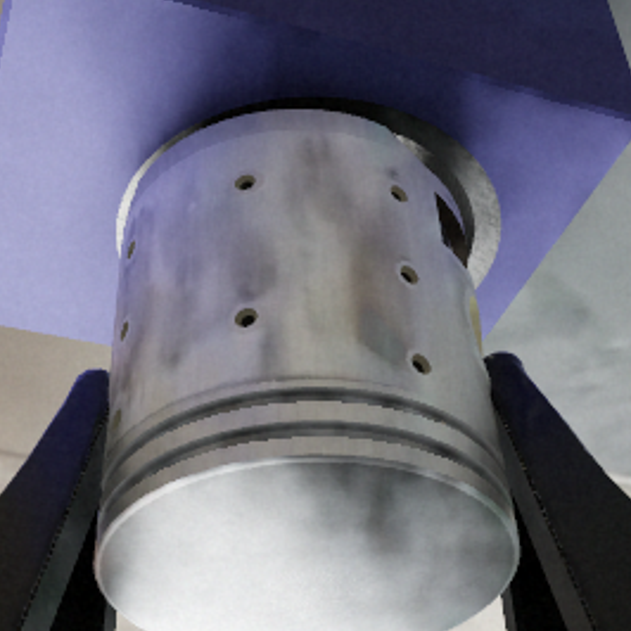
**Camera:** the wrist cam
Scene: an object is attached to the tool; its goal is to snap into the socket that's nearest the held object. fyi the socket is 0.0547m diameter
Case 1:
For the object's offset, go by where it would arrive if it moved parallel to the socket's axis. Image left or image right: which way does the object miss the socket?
Image left
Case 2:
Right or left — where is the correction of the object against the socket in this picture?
Right
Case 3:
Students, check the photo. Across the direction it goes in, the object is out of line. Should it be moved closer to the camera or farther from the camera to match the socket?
Farther
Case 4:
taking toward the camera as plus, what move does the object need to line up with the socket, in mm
-5.6 mm
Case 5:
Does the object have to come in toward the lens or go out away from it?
out
